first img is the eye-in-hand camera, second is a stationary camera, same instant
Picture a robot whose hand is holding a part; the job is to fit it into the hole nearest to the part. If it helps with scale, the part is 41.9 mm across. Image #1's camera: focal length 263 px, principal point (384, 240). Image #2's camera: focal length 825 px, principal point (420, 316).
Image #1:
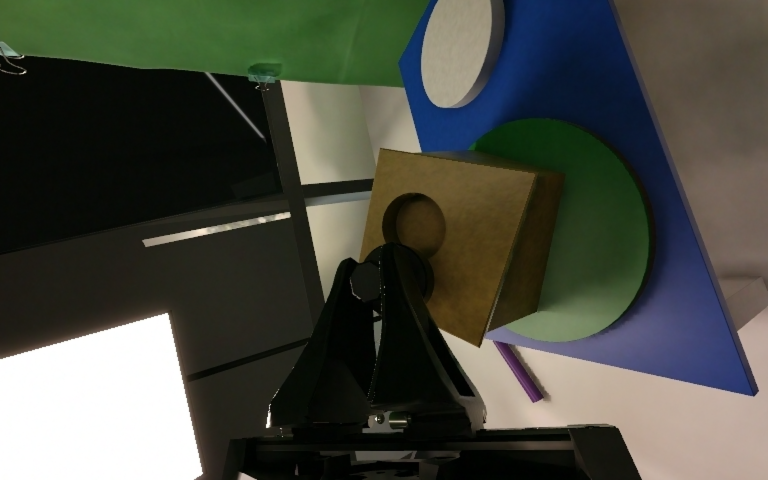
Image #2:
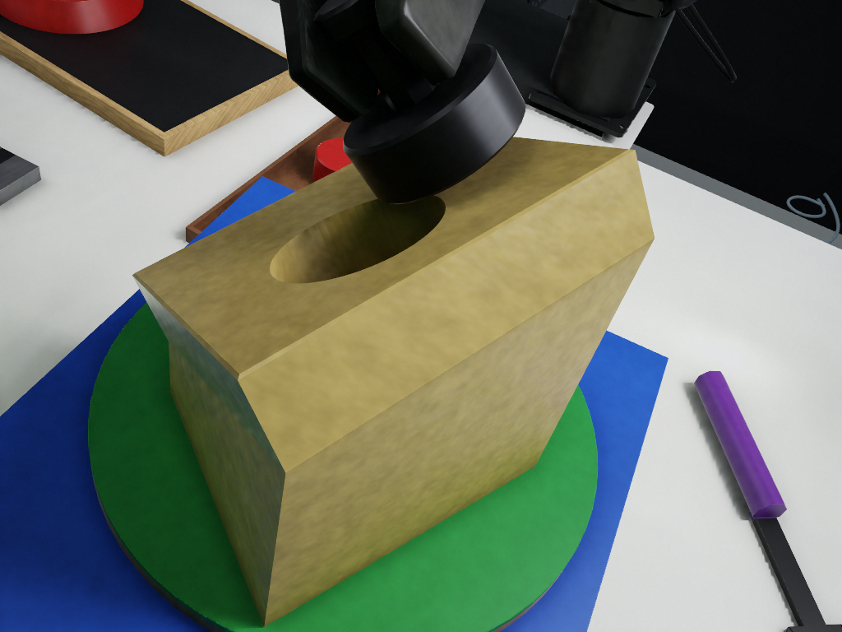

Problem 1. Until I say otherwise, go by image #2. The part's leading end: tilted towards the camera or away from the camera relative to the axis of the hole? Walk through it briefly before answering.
If it were straight, the part would be seen about 74° from end-on
It's seen about 69° from end-on
Its back end leans 74 - 69 = 5° towards the camera, so its leading end points away from the camera
=> away
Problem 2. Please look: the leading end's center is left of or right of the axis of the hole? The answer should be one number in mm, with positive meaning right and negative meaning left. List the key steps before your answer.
Leading end at (449, 150), hole at (356, 235)
Gap along the axis ≈ 6.4 mm
Pushed straight in, it lands at (457, 174)
Its miss has a component of 115.4 px right
Scale that way ≈ 4.23 px/mm
Offset = 115.4 / 4.23 = 27.3 mm
=> +27.3
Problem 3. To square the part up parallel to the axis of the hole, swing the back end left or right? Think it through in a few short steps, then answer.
Leading end at (449, 150)
30 mm back along its center line: (382, 42)
If it were straight, that would be at (409, 27)
The difference has a component of 30.7 px left
At about 4.46 px/mm, that's 30.7 / 4.46 = 6.9 mm
Its back end leans asin(6.9 / 30) = 13° that way, so its leading end points right
=> right
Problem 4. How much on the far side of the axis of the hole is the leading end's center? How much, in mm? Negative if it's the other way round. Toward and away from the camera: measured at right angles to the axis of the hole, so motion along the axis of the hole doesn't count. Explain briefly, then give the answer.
Image #2: leading end at (449, 150), hole at (356, 235)
Image #1: leading end at (401, 279), hole at (411, 227)
Let g be the gap along the axis, d the offset away from image #2's camera, and s the offset to the right in image #2
s ≈ 27.3 mm
In image #2 it looks 10.7 mm out along the axis: 0.94 g + 0.33 d - 0.02 s = 10.7
In image #1 it looks 11.3 mm out along the axis: 0.43 g - 0.6 d + 0.67 s = 11.3
Solving: g = 6.3 mm, d = 16.2 mm
=> +16.2
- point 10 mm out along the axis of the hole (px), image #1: (404, 229)
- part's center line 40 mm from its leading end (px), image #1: (369, 281)
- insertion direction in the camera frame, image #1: [0.52, -0.11, 0.85]
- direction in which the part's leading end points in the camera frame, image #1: [0.43, 0.11, 0.90]
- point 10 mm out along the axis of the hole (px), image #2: (340, 195)
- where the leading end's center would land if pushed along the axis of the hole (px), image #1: (405, 277)
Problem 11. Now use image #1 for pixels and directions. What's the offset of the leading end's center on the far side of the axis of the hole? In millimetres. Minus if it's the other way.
+15.4
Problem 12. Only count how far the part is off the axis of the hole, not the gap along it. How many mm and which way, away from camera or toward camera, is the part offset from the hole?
15.4 mm away from the camera.
